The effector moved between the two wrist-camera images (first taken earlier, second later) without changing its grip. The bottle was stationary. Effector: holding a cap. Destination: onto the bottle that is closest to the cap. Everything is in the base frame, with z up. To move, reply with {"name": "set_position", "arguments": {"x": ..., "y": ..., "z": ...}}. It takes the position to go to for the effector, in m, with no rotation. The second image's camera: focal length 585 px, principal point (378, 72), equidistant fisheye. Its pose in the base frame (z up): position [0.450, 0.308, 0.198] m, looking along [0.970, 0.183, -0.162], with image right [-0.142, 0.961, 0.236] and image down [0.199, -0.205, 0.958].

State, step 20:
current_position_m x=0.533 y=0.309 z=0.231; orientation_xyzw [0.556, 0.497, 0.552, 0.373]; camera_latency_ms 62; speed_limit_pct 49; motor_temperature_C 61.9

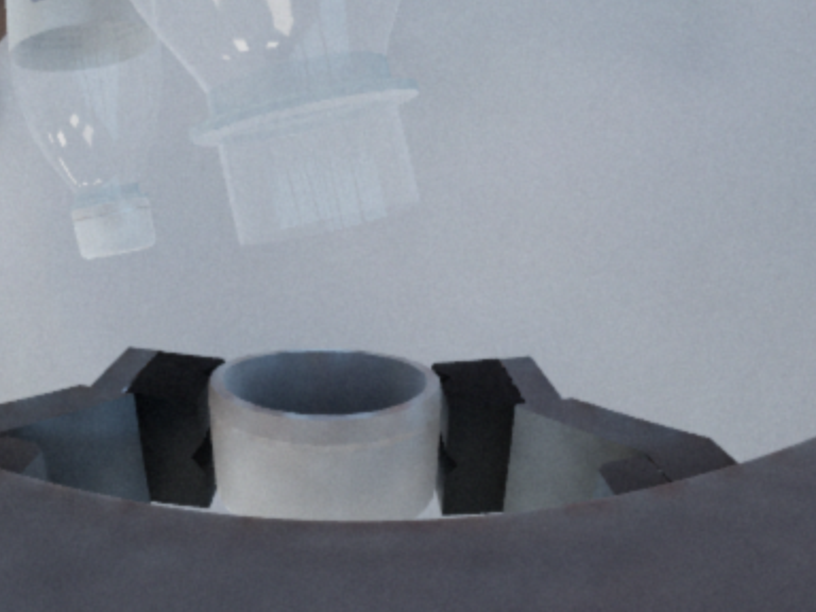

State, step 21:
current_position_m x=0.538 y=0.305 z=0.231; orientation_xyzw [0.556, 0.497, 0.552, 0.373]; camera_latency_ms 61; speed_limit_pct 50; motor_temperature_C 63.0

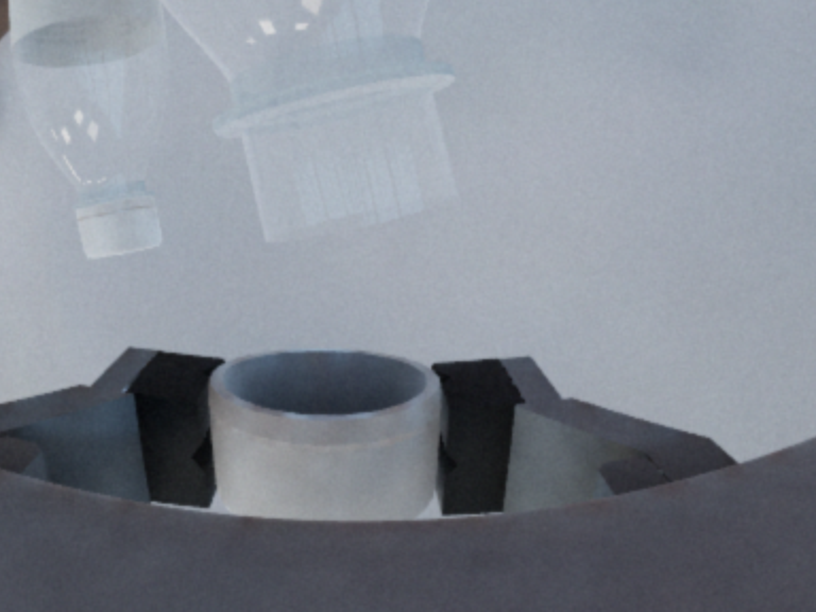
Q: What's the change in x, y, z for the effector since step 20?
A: x=0.005 y=-0.004 z=0.000

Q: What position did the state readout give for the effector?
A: x=0.538 y=0.305 z=0.231
